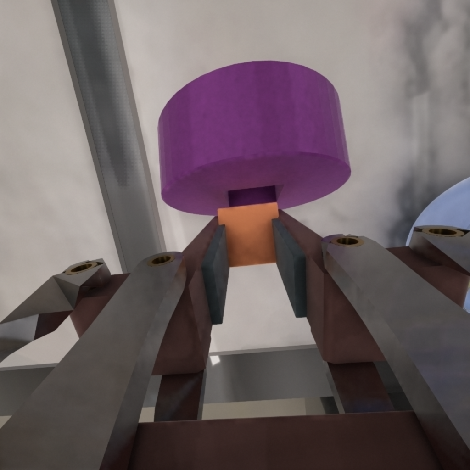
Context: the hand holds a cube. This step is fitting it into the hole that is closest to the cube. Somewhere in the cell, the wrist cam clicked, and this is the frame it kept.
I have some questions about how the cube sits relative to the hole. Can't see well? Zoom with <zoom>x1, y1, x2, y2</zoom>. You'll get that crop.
<zoom>170, 160, 300, 290</zoom>
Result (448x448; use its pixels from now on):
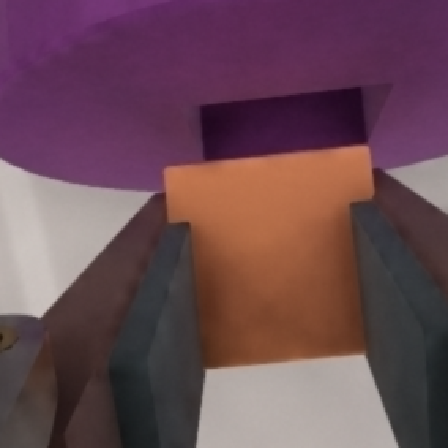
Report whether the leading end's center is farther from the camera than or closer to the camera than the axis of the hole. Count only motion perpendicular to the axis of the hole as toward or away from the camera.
closer
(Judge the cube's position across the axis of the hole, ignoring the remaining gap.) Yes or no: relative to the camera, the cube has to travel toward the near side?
No
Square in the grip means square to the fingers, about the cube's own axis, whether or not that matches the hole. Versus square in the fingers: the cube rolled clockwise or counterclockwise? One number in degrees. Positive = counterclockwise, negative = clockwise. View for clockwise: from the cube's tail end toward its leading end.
-2
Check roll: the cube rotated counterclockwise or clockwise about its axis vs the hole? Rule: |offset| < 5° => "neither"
neither
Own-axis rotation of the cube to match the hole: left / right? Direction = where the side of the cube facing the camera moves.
left
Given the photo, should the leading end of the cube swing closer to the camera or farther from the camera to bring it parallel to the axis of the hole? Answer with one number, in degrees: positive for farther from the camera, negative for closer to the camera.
0
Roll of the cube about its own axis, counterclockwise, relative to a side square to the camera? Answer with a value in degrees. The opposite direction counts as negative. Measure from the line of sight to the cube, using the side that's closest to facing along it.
-2
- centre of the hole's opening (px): [285, 127]
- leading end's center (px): [264, 178]
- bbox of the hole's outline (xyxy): [180, 82, 394, 161]
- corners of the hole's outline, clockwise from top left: [180, 107], [394, 82], [367, 143], [204, 161]
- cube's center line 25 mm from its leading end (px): [282, 342]
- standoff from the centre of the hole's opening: 8.8 mm
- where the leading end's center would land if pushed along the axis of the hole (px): [259, 123]
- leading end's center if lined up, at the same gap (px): [291, 181]
